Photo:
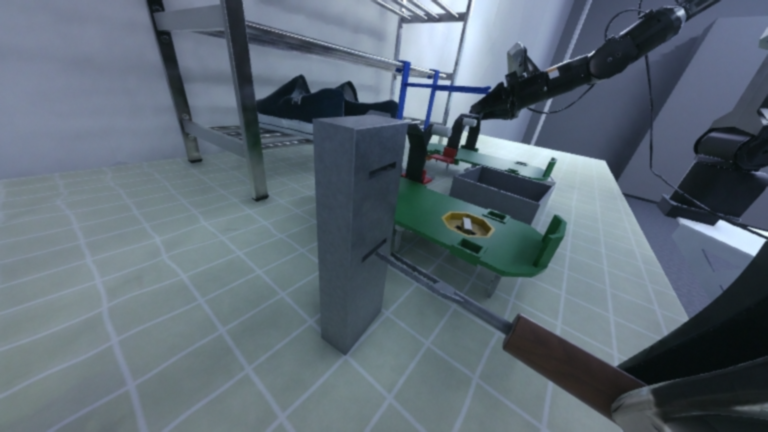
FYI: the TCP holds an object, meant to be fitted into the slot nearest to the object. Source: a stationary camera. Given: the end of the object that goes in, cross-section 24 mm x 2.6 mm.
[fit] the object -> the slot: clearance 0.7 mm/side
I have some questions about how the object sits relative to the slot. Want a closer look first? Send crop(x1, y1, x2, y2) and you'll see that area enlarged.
crop(300, 170, 530, 400)
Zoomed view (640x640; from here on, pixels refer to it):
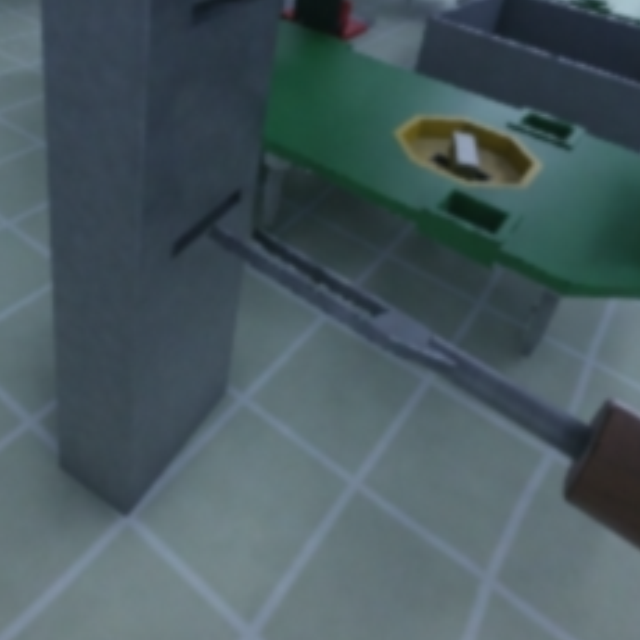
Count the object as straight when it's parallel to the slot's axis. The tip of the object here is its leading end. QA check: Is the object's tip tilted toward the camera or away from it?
The tip is tilted 3° away from the camera.
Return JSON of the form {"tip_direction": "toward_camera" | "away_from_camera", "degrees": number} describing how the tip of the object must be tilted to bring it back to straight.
{"tip_direction": "toward_camera", "degrees": 3}
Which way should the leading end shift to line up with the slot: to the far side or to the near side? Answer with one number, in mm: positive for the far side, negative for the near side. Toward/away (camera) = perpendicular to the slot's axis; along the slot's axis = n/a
0
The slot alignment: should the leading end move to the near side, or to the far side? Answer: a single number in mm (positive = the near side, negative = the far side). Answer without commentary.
0
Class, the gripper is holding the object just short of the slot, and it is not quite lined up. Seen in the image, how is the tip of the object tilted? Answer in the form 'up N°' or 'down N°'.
up 5°
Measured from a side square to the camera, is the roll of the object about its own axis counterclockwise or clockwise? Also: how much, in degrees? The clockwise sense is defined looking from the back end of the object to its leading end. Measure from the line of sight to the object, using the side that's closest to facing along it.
Counterclockwise, 12 deg
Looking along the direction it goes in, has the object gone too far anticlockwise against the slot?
No
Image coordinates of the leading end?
(233, 231)
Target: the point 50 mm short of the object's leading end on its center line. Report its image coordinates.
(452, 364)
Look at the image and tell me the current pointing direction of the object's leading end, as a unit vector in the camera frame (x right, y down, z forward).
[-0.78, -0.40, 0.48]
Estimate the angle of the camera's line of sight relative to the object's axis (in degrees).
66 deg
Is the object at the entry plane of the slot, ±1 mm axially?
No
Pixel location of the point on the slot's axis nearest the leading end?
(232, 231)
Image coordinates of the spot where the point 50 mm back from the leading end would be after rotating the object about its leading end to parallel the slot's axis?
(463, 340)
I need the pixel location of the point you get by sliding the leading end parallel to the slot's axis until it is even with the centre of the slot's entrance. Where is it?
(209, 220)
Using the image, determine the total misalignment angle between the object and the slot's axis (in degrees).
6 deg
